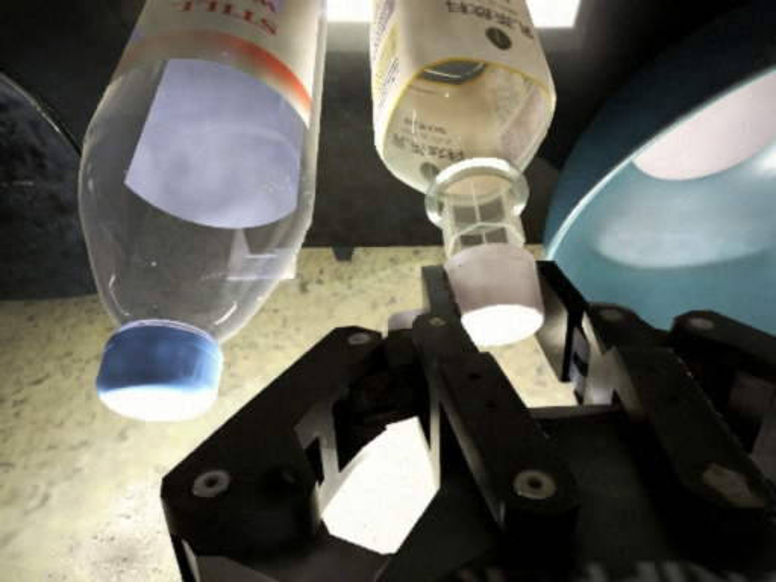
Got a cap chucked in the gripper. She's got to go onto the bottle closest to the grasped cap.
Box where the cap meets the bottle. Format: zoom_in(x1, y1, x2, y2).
zoom_in(360, 180, 560, 380)
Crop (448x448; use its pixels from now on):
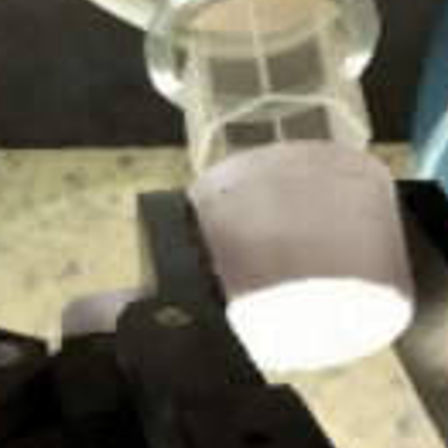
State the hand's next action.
Tilt the cap's tail end 4° closer to the camera, pivoting on its leading end. Move the cap 8.7 mm closer to the camera. Then slide it straight on.
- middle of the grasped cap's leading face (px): (285, 200)
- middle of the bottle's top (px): (279, 152)
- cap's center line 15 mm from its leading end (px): (300, 295)
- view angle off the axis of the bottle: 52°
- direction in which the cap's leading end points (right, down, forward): [-0.04, -0.86, 0.51]
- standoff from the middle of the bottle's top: 1.9 mm
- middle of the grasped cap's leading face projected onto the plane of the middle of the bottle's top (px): (283, 190)
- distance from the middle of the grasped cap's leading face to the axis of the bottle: 8.7 mm
